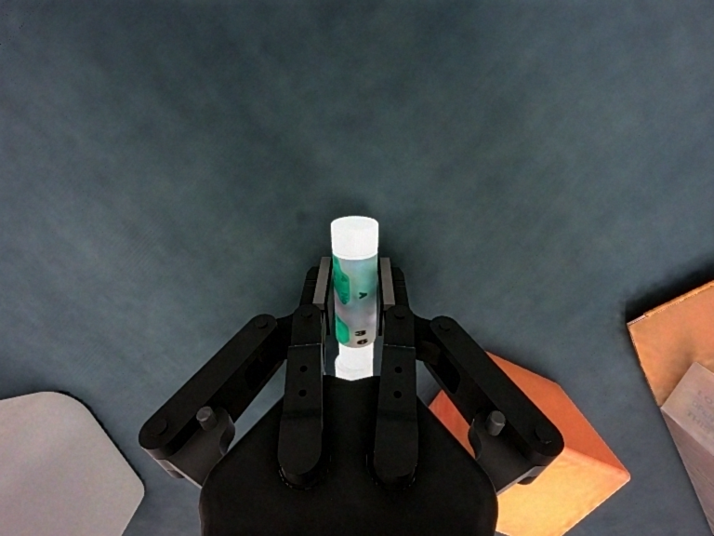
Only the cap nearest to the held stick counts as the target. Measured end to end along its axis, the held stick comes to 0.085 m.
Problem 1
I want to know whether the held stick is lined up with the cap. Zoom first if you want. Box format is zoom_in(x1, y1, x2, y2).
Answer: zoom_in(280, 240, 470, 430)
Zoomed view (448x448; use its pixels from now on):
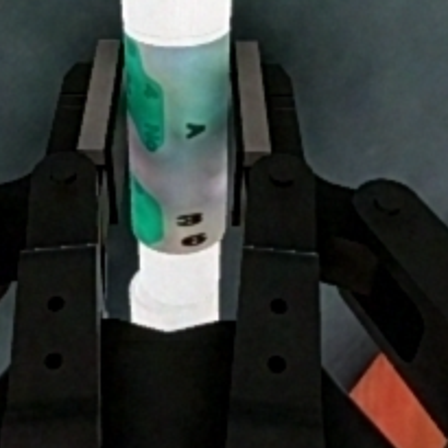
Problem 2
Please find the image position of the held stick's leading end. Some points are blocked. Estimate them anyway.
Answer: (179, 276)
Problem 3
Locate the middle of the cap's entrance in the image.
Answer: (173, 285)
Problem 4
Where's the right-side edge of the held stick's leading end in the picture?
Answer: (218, 275)
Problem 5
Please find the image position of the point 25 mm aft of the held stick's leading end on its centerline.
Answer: (178, 196)
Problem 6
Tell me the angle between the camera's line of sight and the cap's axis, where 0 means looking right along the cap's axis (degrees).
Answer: 51.7
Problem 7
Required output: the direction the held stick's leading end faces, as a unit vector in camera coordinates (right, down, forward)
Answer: [0.01, 0.90, 0.43]
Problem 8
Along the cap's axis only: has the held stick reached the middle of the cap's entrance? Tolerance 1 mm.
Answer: No
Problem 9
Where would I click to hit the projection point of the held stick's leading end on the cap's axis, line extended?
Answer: (172, 265)
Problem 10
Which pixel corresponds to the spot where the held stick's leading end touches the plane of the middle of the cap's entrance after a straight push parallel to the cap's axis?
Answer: (180, 297)
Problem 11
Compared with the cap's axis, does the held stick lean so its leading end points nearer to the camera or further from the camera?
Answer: Further
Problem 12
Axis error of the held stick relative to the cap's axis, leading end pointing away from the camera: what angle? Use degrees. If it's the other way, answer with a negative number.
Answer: +3.5
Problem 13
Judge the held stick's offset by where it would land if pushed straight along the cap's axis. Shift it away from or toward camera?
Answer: Away
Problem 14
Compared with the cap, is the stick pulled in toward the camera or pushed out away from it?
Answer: Pulled in
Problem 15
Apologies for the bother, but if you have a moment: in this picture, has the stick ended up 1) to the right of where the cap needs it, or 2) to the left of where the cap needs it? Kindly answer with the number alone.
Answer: 1
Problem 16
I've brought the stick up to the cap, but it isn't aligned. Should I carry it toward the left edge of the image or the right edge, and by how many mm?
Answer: The left edge, 2 mm
